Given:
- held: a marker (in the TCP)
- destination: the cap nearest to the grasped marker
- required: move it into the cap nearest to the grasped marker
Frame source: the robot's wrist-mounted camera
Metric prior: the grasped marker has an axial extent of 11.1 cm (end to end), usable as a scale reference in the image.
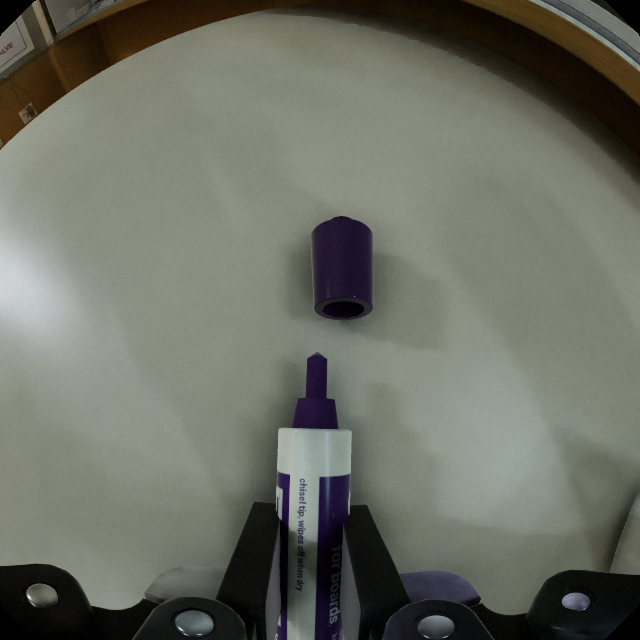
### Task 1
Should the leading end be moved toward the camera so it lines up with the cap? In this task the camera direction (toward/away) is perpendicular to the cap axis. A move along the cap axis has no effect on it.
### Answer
No

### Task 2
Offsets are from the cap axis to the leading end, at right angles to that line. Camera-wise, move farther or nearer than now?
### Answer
Farther

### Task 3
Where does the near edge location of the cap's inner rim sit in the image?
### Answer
(344, 301)

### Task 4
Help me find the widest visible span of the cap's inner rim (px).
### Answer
42 px

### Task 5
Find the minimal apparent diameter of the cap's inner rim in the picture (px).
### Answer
17 px

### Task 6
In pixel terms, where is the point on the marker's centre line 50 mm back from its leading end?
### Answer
(311, 553)

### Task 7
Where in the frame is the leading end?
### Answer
(317, 351)

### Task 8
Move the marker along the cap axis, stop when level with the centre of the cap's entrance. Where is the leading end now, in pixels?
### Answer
(318, 306)

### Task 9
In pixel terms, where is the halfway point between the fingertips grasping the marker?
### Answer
(311, 540)

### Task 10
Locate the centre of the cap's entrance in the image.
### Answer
(343, 310)

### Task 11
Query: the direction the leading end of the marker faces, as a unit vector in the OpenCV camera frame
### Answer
[0.03, -0.92, 0.38]

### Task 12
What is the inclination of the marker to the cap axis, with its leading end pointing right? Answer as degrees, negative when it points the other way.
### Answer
1

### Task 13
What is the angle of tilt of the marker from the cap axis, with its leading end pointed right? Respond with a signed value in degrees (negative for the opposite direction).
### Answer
1

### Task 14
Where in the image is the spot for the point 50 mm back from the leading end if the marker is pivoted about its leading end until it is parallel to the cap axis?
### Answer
(314, 552)

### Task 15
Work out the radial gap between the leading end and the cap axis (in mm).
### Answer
7.1 mm
